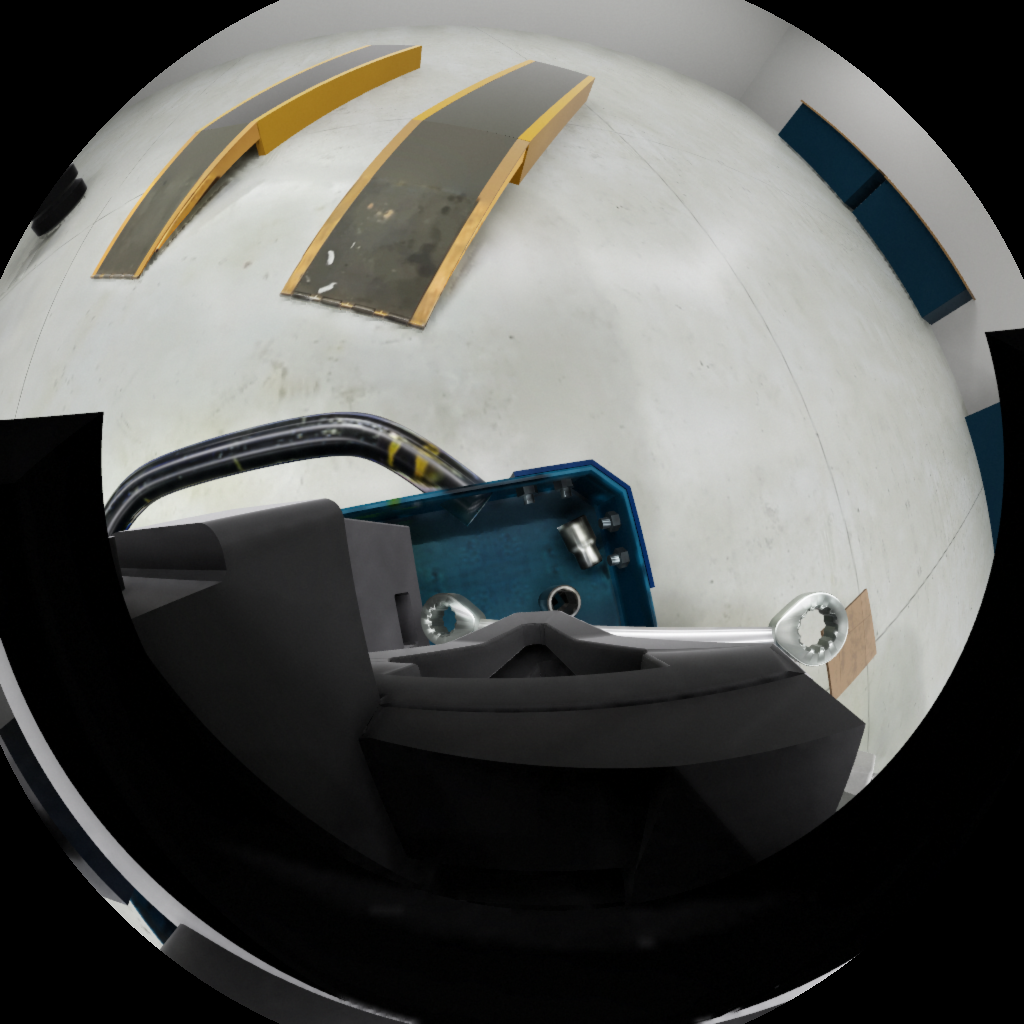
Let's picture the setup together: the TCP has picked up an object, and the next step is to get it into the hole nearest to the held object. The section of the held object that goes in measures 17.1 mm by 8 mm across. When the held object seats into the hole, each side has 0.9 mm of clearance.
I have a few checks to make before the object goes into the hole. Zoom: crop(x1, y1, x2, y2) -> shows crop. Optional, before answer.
crop(340, 540, 510, 710)
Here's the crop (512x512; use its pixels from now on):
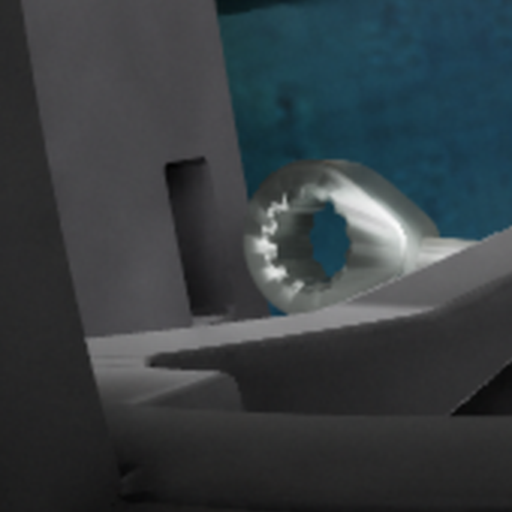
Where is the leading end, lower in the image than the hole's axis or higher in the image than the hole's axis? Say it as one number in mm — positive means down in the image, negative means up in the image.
-0.2
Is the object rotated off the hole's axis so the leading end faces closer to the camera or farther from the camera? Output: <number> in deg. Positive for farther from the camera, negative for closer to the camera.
6.7
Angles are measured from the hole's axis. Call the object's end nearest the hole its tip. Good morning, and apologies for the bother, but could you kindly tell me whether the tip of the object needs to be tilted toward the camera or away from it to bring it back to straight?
Toward
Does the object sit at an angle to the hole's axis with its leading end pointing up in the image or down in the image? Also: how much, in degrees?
11.4 degrees up
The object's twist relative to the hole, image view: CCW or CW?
CW
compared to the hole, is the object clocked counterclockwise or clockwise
clockwise
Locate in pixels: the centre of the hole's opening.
(200, 240)
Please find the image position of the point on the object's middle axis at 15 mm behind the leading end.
(379, 244)
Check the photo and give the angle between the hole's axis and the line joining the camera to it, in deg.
57.3
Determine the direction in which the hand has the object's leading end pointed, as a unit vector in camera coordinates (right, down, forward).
[-0.92, 0.04, 0.40]
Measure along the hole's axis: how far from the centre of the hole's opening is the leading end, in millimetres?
8.4 mm
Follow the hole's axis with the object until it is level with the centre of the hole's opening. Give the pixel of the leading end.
(198, 239)
